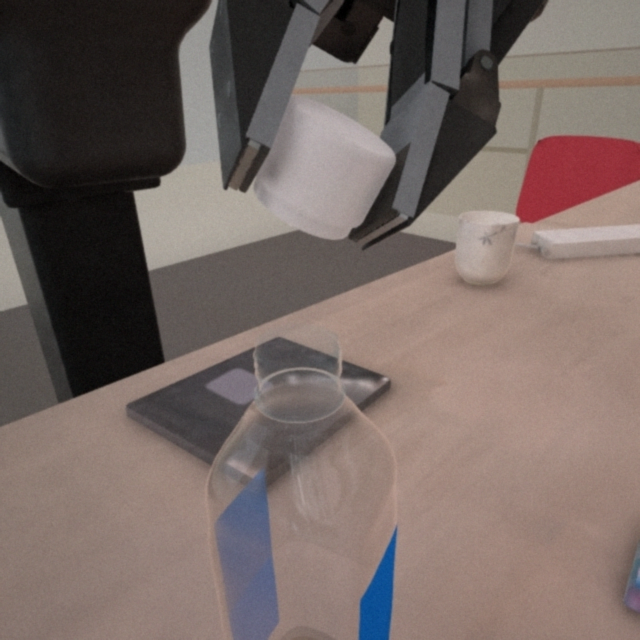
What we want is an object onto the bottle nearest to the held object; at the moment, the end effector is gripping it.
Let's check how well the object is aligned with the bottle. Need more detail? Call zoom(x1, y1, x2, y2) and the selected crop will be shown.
zoom(140, 0, 510, 370)
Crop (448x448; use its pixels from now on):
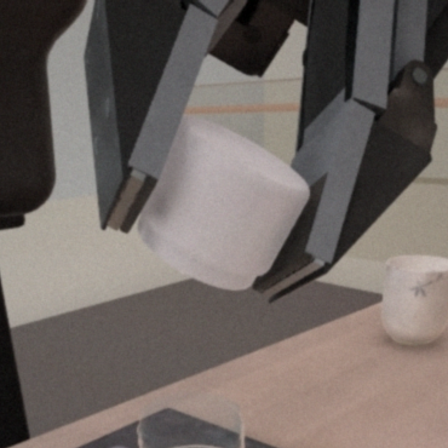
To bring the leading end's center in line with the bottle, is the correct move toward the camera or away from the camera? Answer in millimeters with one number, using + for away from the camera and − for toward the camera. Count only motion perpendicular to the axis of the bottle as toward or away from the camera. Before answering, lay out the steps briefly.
Leading end at (196, 253), bottle at (190, 421)
Gap along the axis ≈ 40.9 mm
Pushed straight on, it lands at (202, 412)
Its miss has a component of 8.6 px away from the camera
Scale that way ≈ 1.87 px/mm
Offset = 8.6 / 1.87 = 4.6 mm
Answer: -4.6
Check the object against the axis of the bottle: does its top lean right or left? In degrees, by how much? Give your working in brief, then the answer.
Leading end at (196, 253)
20 mm back along its center line: (237, 171)
If it were straight, that would be at (192, 159)
The difference has a component of 43.6 px right
At about 4.73 px/mm, that's 43.6 / 4.73 = 9.2 mm
Its top leans asin(9.2 / 20) = 27° that way, so its leading end points left
Answer: 27 degrees right
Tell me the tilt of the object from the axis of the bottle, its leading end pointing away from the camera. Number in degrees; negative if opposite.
+10
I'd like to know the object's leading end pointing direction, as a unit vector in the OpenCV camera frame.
[-0.45, 0.74, 0.50]
